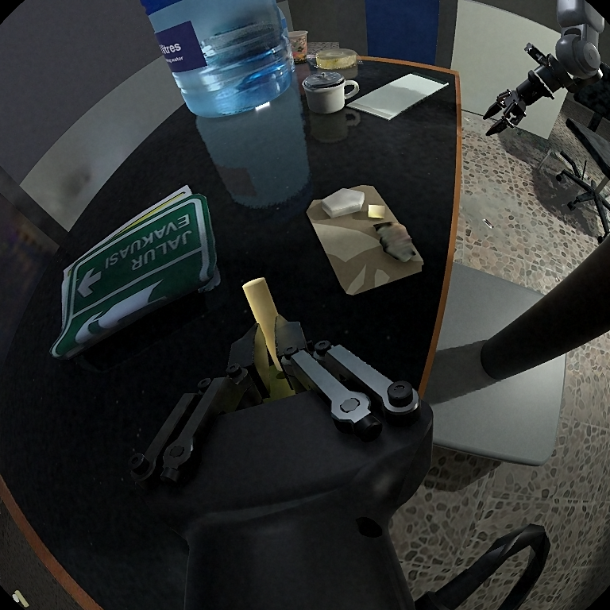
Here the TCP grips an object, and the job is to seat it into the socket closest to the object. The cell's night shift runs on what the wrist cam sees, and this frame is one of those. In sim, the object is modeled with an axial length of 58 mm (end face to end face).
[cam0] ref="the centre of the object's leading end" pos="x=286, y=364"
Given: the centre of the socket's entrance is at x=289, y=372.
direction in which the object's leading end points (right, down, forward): [0.31, 0.89, 0.33]
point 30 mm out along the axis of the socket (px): x=273, y=330
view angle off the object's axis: 61°
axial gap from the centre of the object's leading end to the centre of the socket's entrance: 6.8 mm
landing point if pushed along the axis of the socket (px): x=289, y=373

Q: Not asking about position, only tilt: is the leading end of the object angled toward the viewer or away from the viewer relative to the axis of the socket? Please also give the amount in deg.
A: away, 13°

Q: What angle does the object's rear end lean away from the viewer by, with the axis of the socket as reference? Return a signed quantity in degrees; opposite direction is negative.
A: -13

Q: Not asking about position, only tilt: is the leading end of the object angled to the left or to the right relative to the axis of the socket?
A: right

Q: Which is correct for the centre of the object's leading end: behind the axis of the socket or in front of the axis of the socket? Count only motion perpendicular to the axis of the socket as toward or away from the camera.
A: in front

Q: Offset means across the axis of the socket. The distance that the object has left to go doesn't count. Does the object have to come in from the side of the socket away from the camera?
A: No
